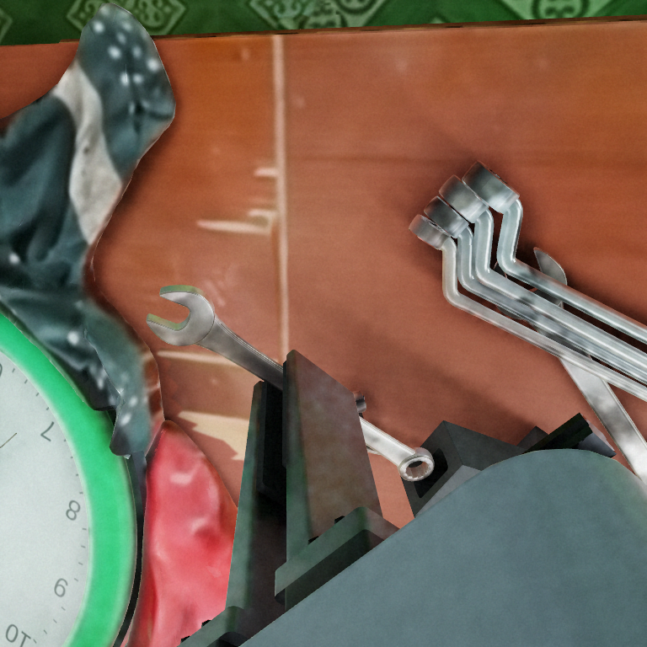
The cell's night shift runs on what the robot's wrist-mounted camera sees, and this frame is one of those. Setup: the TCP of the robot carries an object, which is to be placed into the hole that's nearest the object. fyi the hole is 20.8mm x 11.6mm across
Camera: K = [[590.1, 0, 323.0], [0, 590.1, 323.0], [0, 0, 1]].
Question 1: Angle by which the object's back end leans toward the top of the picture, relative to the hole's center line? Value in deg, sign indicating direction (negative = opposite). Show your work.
Leading end at (427, 471)
50 mm back along its center line: (341, 417)
If it were straight, that would be at (324, 440)
The difference has a component of 26.5 px toward the top of the picture
At about 2.69 px/mm, that's 26.5 / 2.69 = 9.9 mm
Its back end leans asin(9.9 / 50) = 11° that way, so its leading end points toward the bottom of the picture
Final answer: 11

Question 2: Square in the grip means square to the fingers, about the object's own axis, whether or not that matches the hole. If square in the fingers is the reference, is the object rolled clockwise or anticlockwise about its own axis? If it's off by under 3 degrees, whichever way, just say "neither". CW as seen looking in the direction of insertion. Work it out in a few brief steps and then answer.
Across its leading end, its midline runs from (419, 478) to (435, 465)
Square in the fingers, that would run from (419, 477) to (435, 465)
So it's rolled about 1° anticlockwise
Final answer: neither

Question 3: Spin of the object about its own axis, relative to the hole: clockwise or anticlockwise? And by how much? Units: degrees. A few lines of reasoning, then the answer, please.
Across its leading end, its midline runs from (419, 478) to (435, 465)
Matched to the hole, that would run from (419, 477) to (435, 465)
So it's rolled about 1° anticlockwise
Final answer: anticlockwise, 1 degree

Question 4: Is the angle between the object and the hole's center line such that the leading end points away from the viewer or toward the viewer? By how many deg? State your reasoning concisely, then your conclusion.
If it were straight, the object would be seen about 53° from end-on
It's seen about 47° from end-on
Its back end leans 53 - 47 = 6° toward the viewer, so its leading end points away from the viewer
Final answer: away, 6 degrees

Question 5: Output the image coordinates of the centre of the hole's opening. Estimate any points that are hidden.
(429, 473)

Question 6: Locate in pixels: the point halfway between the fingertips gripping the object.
(304, 390)

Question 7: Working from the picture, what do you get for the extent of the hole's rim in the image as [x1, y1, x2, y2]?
[411, 446, 449, 500]

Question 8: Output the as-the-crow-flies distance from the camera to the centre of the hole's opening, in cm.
25.6 cm

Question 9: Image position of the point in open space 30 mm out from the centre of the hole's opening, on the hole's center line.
(370, 455)

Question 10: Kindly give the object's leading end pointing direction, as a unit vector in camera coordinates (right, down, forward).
[0.72, 0.52, 0.46]

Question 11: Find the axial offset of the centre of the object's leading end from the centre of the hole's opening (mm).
1.5 mm

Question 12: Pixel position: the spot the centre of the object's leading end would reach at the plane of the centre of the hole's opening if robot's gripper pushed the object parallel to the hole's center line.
(429, 472)
